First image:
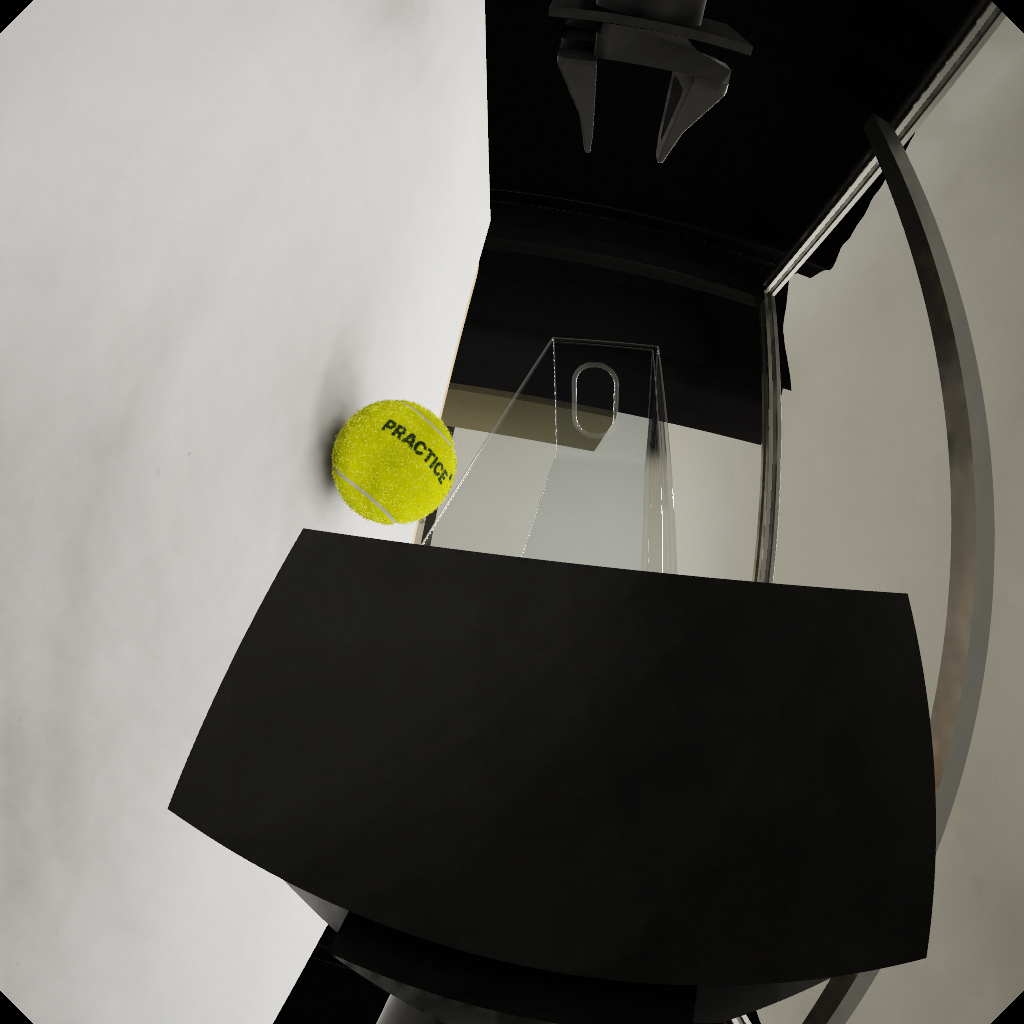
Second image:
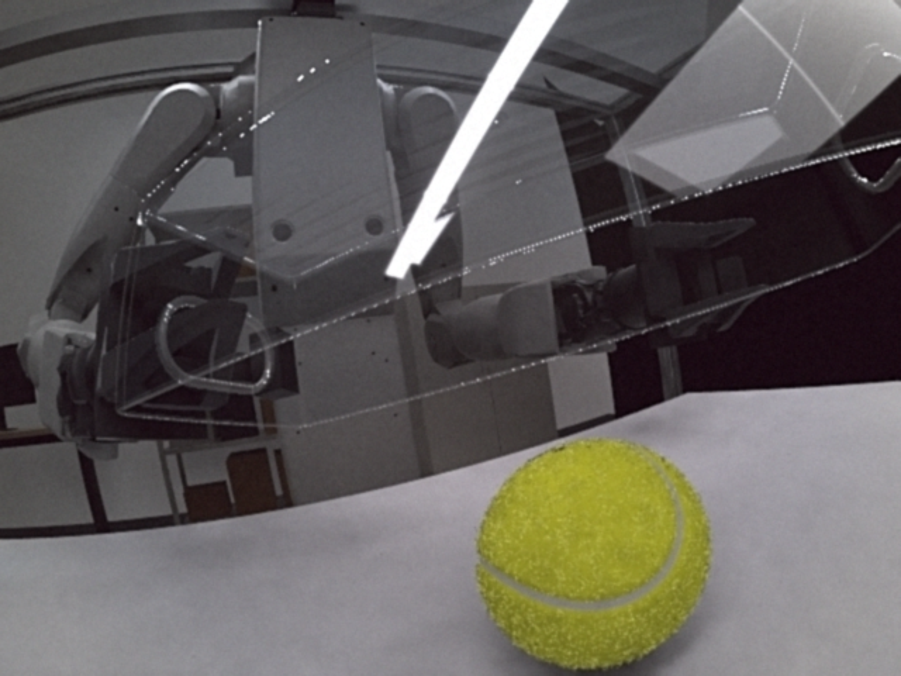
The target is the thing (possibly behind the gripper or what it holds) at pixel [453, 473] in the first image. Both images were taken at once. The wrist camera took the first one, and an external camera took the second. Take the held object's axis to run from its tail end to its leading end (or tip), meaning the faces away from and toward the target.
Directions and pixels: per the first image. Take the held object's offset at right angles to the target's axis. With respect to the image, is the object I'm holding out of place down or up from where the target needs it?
down

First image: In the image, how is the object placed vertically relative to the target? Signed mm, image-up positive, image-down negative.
-2 mm

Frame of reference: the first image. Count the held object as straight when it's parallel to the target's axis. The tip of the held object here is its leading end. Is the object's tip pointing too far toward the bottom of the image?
Yes

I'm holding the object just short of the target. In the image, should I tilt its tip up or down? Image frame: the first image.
Up

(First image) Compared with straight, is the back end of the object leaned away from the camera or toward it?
Toward the camera

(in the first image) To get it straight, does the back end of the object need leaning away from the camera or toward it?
Away from the camera

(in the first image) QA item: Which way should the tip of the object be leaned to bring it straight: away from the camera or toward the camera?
The tip should be leaned 12.5° toward the camera.

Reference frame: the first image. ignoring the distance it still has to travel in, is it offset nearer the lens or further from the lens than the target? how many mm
further from the lens, 2 mm
